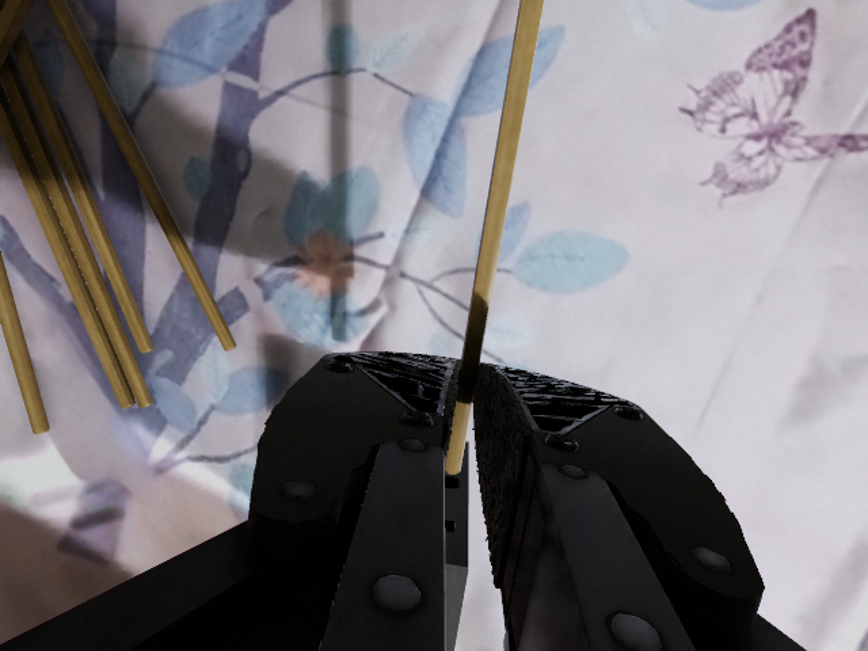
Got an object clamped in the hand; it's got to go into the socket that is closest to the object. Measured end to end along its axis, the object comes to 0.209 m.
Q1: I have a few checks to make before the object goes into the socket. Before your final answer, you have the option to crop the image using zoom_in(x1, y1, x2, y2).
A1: zoom_in(390, 380, 540, 530)
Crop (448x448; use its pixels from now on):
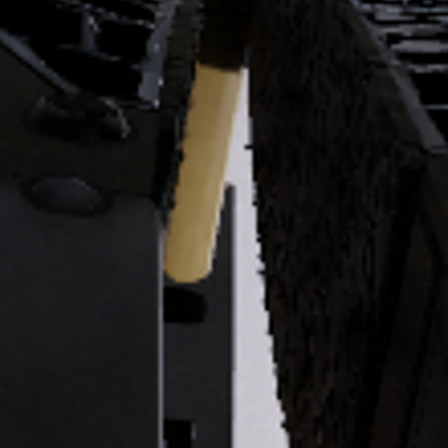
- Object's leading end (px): [182, 272]
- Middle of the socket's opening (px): [177, 305]
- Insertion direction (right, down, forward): [-0.12, 0.94, 0.31]
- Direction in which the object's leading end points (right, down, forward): [-0.15, 0.97, 0.21]
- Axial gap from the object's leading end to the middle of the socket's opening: 6 mm
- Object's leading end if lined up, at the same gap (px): [185, 253]
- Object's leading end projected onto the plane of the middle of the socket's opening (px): [174, 324]

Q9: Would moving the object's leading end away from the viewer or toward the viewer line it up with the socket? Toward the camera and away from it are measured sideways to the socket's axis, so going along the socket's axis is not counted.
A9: Away

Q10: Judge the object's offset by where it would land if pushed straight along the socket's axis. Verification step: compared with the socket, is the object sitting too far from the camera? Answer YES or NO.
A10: NO

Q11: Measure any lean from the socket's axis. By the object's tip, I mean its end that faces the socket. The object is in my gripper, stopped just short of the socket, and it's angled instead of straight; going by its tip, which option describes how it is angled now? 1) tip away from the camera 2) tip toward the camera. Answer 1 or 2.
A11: 2
